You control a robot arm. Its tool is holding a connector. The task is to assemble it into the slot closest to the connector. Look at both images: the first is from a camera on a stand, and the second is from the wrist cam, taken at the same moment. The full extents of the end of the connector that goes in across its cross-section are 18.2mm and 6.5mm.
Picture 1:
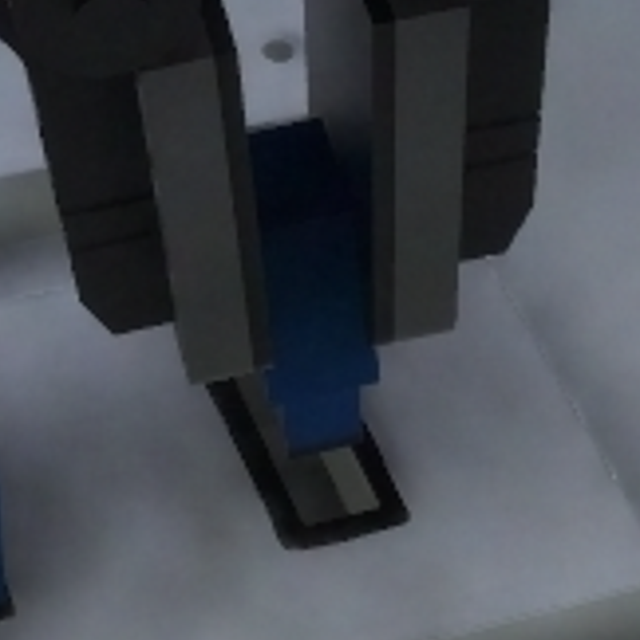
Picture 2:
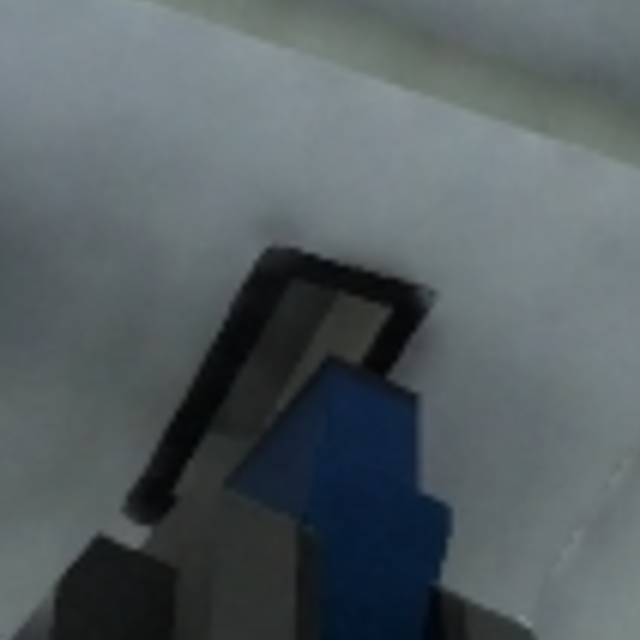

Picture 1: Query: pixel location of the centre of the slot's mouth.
(305,437)
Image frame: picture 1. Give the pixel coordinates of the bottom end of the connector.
(298,367)
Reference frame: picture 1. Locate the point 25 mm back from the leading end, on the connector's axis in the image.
(285,180)
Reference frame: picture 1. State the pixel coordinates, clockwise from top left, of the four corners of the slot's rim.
(230,371), (308,353), (385,506), (303,526)
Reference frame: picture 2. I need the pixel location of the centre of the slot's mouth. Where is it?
(280,406)
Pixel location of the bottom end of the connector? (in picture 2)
(297,466)
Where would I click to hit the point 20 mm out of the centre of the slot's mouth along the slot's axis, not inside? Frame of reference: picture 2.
(326,618)
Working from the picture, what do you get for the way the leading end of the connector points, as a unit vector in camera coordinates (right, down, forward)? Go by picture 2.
[-0.02, -0.62, 0.78]
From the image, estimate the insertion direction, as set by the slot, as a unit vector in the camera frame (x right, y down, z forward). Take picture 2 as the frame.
[-0.19, -0.59, 0.78]
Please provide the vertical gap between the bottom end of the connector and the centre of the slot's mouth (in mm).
7.8 mm
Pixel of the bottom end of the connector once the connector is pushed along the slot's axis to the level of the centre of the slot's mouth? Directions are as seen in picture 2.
(280,388)
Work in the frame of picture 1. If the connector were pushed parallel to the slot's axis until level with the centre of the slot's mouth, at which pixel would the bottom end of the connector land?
(293,428)
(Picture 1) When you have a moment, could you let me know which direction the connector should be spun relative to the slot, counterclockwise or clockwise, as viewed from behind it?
Counterclockwise
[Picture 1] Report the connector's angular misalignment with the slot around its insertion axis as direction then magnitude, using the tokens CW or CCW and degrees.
CW 6
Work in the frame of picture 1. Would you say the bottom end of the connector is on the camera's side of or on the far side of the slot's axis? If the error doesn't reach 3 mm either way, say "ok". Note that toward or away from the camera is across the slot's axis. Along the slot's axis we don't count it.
ok
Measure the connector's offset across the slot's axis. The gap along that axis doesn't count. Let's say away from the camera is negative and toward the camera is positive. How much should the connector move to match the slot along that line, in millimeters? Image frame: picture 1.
+1.0 mm
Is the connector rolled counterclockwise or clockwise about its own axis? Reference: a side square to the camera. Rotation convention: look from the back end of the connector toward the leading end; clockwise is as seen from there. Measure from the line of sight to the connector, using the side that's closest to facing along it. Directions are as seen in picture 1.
Counterclockwise
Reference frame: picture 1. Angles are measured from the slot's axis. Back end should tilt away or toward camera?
away
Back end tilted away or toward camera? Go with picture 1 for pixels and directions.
toward
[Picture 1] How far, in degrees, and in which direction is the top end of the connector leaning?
5° to the left
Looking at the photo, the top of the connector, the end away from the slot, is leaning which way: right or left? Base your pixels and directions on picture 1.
left
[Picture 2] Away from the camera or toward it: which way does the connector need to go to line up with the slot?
away
